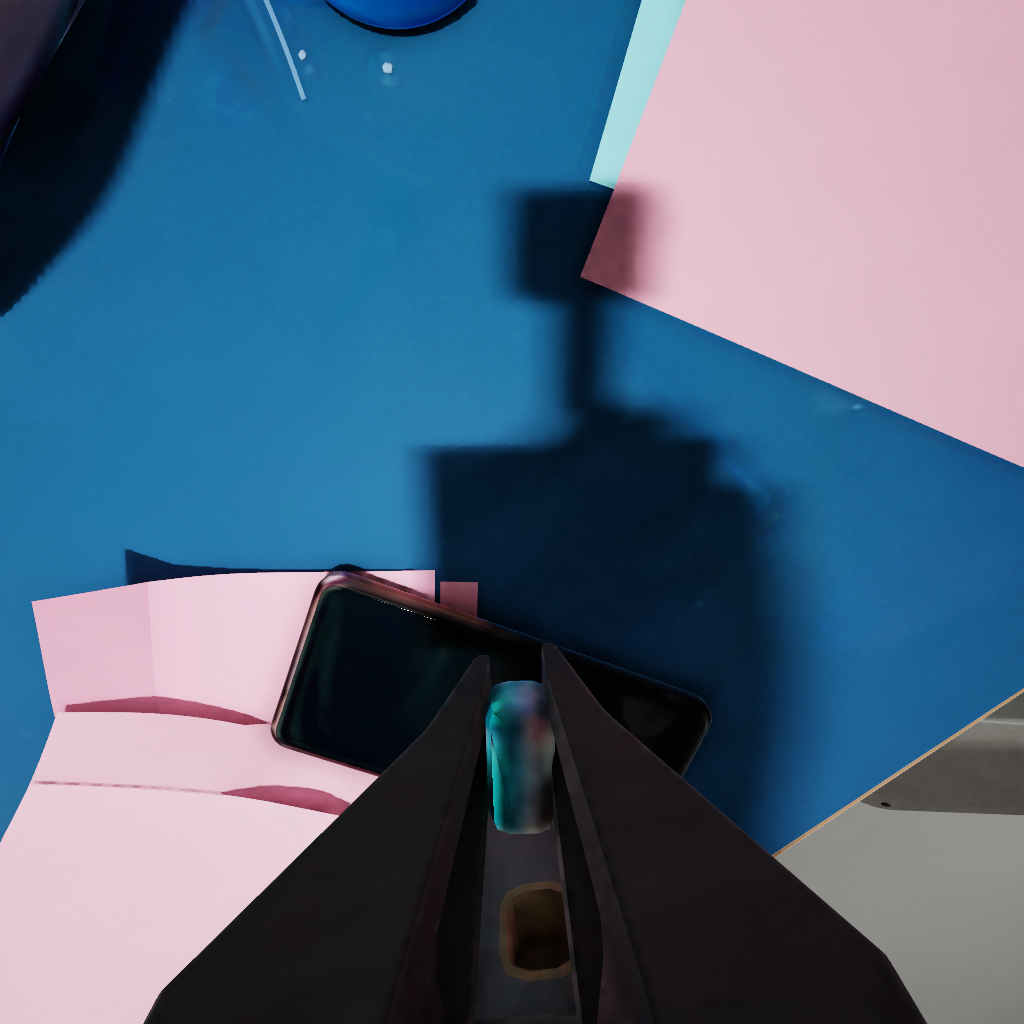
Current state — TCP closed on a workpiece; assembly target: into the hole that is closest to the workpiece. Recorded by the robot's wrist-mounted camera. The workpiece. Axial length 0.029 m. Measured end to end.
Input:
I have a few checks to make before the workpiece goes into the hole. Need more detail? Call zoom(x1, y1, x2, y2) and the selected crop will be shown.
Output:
zoom(280, 564, 740, 1024)
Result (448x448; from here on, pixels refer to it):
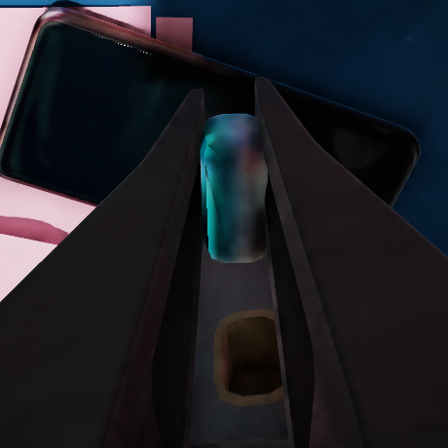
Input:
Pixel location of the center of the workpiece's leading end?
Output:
(236, 244)
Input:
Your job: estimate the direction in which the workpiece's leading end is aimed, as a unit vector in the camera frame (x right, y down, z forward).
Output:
[0.03, 1.00, 0.08]
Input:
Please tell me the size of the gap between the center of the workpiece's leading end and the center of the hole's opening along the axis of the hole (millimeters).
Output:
32.0
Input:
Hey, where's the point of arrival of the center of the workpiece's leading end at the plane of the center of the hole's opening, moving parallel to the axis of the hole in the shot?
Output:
(252, 353)
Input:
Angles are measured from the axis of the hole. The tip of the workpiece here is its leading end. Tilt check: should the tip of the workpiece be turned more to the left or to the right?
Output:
right
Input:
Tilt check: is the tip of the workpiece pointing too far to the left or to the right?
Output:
left
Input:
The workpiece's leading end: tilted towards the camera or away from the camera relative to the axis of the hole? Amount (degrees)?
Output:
7 degrees towards
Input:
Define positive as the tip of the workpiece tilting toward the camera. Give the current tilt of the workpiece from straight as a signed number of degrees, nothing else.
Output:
7
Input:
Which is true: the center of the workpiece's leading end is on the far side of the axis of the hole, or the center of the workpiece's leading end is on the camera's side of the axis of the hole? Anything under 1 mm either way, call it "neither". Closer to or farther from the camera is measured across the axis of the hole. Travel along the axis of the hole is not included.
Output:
neither
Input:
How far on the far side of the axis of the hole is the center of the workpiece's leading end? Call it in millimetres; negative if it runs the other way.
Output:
-0.1
